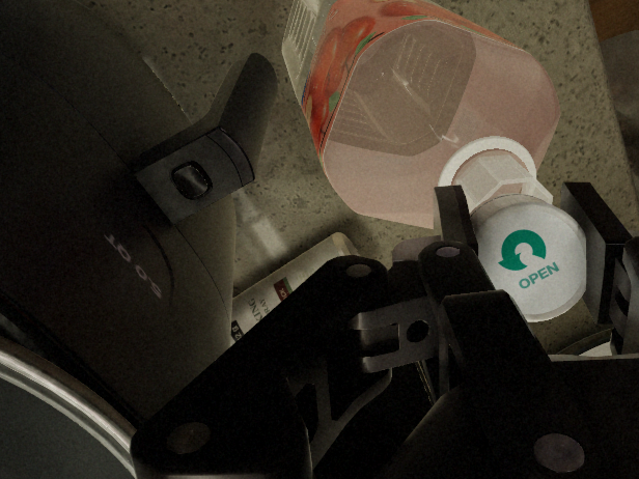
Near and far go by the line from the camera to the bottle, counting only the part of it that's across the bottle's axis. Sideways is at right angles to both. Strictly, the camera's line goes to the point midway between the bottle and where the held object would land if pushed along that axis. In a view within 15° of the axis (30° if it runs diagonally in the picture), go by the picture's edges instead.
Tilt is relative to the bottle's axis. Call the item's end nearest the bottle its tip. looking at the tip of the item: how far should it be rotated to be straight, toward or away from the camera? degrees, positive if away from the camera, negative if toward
-25°
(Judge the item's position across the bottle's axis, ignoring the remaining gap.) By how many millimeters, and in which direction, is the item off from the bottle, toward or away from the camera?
2 mm away from the camera
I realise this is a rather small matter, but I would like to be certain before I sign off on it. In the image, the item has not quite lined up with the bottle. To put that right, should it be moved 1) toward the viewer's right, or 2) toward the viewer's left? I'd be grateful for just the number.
1
